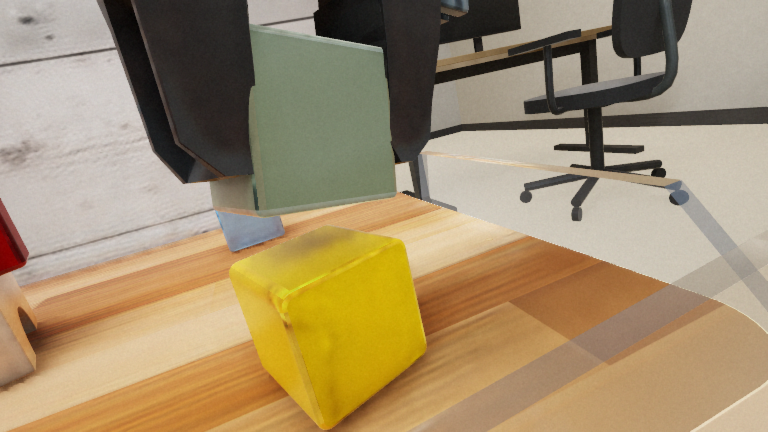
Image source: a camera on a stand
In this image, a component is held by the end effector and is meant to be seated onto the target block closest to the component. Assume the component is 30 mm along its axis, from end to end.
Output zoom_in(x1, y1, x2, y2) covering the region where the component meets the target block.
zoom_in(100, 30, 440, 370)
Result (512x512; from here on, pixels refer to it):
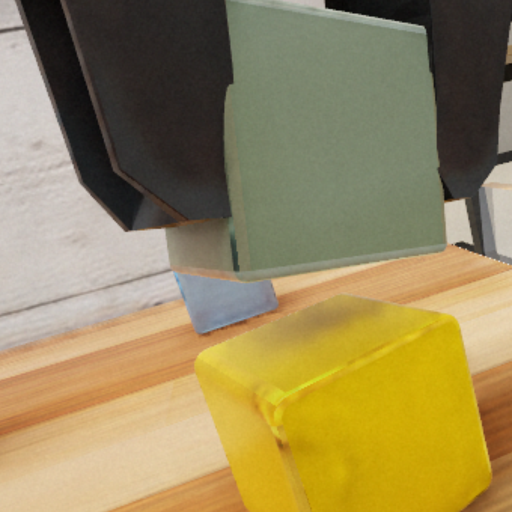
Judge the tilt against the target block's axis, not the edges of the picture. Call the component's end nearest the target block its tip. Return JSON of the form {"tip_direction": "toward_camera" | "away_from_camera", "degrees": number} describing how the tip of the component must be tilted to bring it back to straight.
{"tip_direction": "away_from_camera", "degrees": 7}
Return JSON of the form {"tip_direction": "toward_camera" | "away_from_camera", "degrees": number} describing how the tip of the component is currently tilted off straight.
{"tip_direction": "toward_camera", "degrees": 7}
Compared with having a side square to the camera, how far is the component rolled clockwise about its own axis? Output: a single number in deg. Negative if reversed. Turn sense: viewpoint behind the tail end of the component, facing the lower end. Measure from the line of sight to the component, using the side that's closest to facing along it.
-26
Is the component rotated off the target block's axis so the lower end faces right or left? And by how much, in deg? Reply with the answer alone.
left, 10°
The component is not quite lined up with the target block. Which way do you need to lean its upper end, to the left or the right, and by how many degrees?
To the left, 10°
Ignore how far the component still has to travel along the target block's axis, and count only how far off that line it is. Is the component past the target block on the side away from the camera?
Yes
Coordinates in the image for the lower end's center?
(305, 265)
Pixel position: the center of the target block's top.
(317, 332)
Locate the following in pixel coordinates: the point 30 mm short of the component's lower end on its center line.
(283, 44)
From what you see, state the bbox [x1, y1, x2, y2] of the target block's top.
[190, 288, 457, 404]
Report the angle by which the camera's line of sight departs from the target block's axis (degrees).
72°
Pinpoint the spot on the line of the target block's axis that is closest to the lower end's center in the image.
(299, 268)
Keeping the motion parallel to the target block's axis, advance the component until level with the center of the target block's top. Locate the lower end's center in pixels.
(323, 327)
